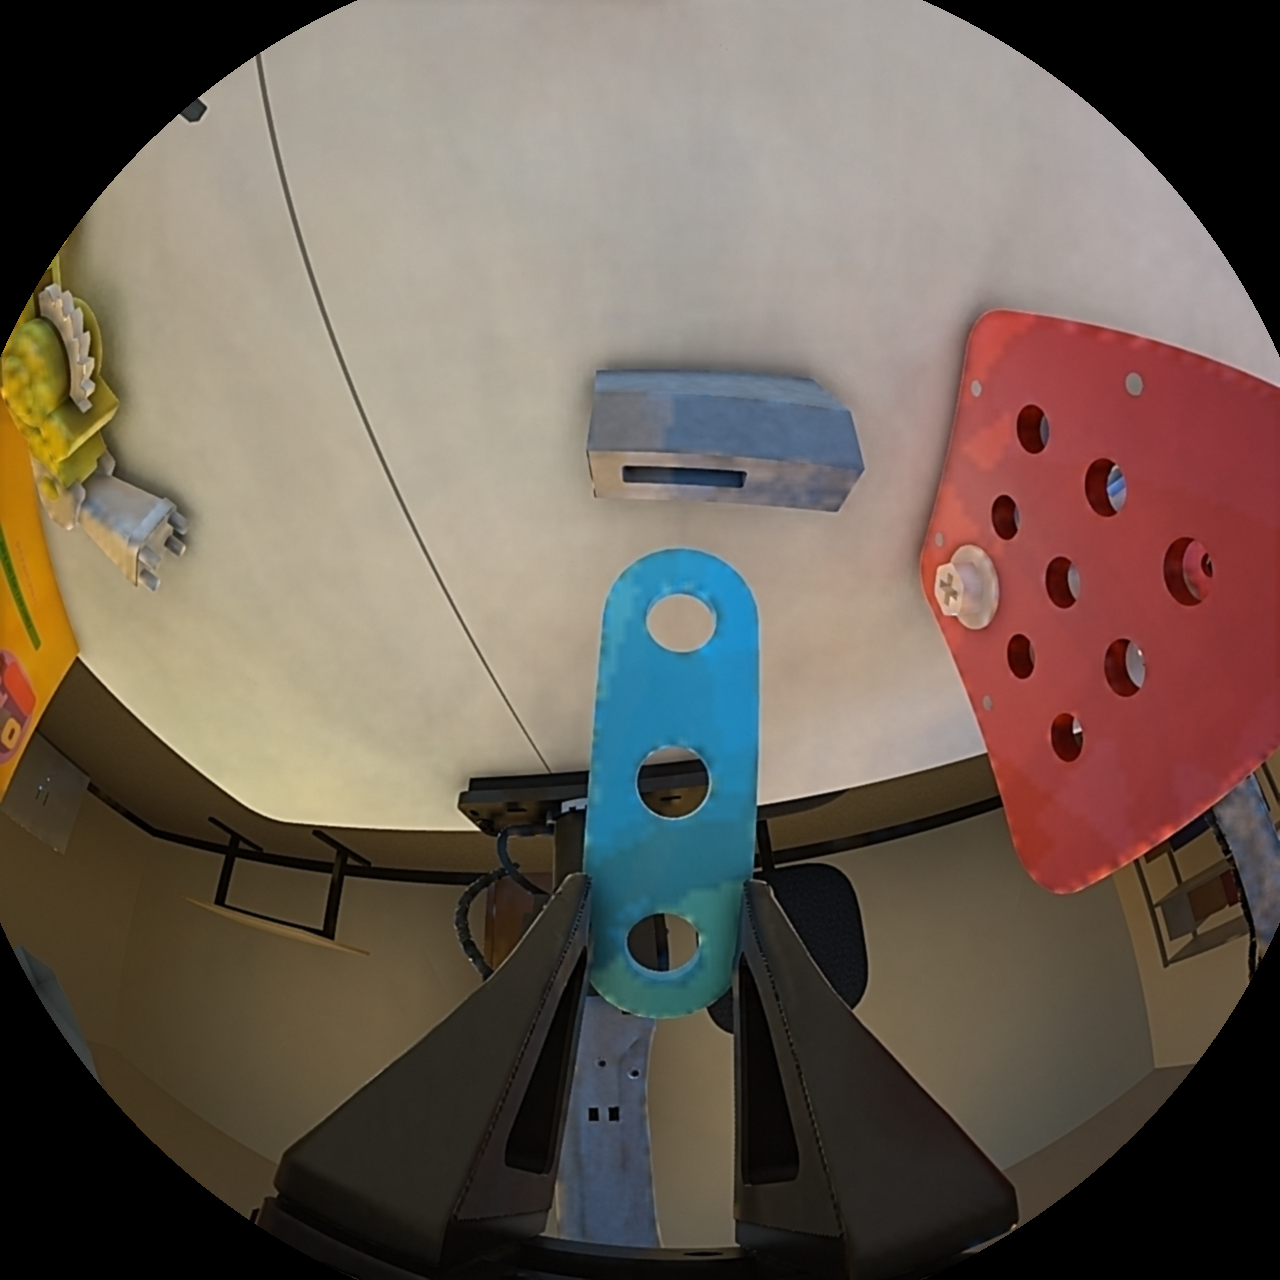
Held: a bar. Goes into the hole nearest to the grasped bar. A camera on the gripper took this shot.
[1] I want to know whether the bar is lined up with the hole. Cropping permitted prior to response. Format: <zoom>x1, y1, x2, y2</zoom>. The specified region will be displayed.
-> <zoom>270, 340, 1040, 1110</zoom>
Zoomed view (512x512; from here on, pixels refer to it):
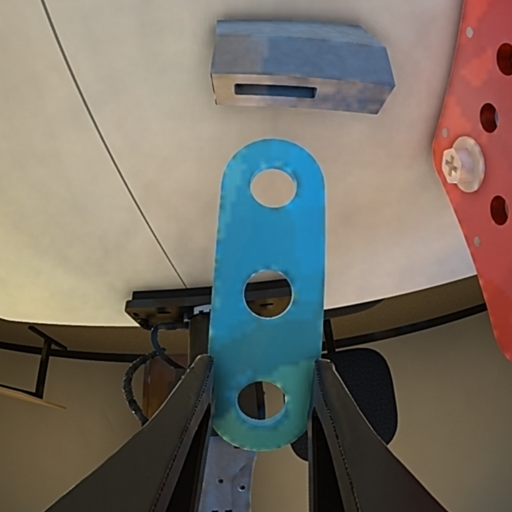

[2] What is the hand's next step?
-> Shift the bar 5.0 mm further from the camera. Then slide it straight in.
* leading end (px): (274, 141)
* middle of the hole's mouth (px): (275, 90)
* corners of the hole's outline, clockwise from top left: (233, 83), (317, 87), (314, 98), (234, 94)
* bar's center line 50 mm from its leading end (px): (268, 286)
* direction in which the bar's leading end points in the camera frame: [0.06, -0.95, 0.30]
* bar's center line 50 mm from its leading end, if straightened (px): (271, 287)
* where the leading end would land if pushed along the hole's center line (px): (275, 83)
